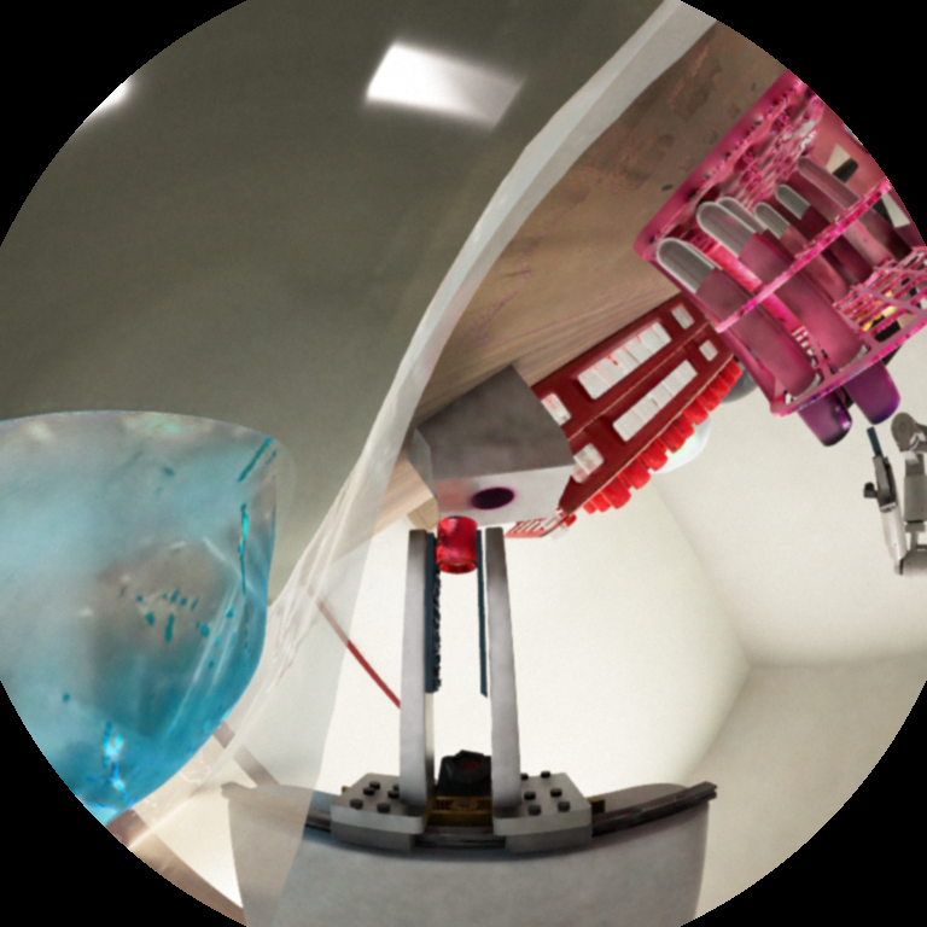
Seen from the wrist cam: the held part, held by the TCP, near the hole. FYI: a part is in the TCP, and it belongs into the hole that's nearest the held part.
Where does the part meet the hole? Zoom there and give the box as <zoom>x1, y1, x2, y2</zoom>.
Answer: <zoom>360, 460, 530, 630</zoom>
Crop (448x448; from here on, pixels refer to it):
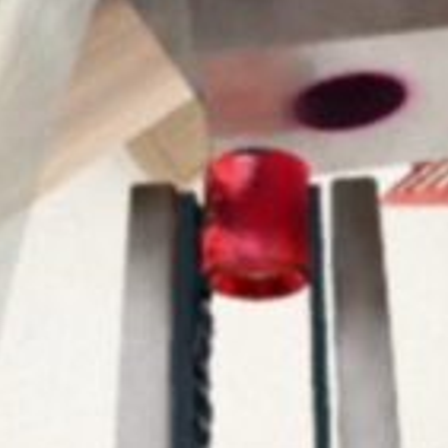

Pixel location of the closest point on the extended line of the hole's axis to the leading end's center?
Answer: x=359, y=154

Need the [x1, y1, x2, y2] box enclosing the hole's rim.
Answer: [291, 73, 407, 130]

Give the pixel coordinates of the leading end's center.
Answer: x=257, y=172

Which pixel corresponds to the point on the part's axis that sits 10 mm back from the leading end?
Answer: x=257, y=239

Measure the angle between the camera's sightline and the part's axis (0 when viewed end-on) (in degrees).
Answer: 61

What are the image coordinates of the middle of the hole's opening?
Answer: x=349, y=103

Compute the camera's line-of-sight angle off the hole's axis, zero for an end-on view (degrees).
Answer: 63

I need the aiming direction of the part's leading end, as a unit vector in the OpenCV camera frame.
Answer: [-0.01, -0.78, 0.63]

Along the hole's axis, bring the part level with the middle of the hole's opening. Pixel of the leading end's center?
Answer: x=250, y=121

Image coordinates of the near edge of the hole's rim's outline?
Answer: x=347, y=74

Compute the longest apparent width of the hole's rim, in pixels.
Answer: 117

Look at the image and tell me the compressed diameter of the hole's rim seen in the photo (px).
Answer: 54

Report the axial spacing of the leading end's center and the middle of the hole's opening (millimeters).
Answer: 8.0

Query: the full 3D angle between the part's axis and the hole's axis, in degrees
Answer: 8
